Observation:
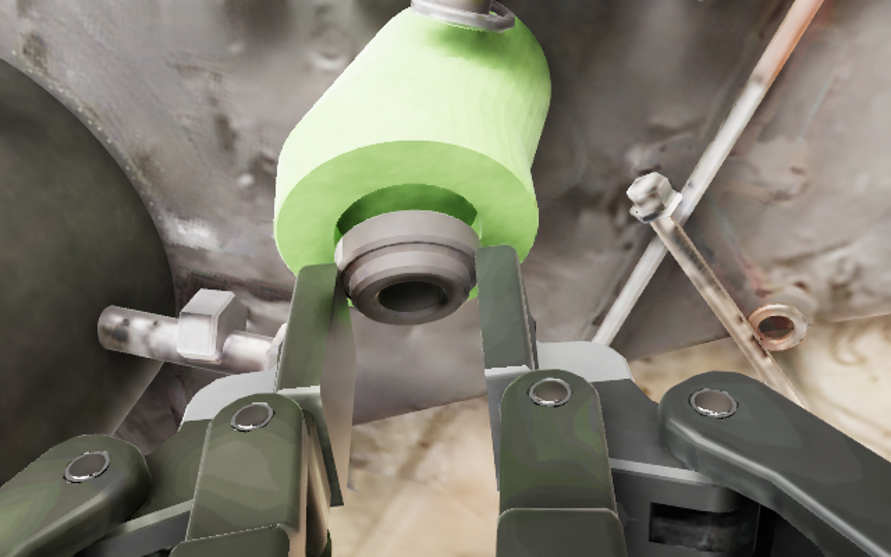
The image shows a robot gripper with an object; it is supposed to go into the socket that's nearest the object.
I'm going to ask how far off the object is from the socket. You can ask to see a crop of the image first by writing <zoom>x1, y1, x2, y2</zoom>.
<zoom>300, 140, 560, 400</zoom>
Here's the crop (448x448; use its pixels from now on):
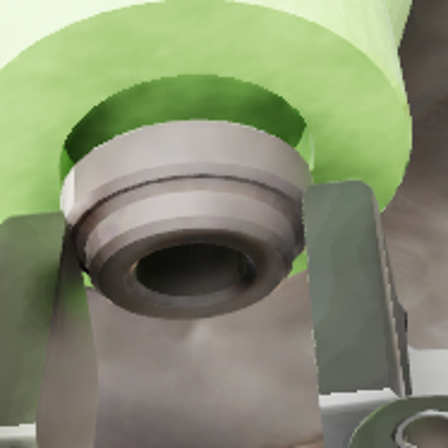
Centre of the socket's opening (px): (187, 166)
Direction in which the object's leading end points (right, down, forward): [-0.07, -0.86, 0.50]
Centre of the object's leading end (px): (187, 188)
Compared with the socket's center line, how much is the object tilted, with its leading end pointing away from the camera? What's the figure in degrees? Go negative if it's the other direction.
-8
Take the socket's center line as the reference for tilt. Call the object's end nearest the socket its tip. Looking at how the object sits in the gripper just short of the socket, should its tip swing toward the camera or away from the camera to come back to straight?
Its tip should swing 8° away from the camera.
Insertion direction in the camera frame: [-0.08, -0.79, 0.61]
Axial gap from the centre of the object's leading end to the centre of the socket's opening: 2.4 mm
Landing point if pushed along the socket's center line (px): (185, 169)
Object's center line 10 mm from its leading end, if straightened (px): (192, 268)
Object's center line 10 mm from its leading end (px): (191, 276)
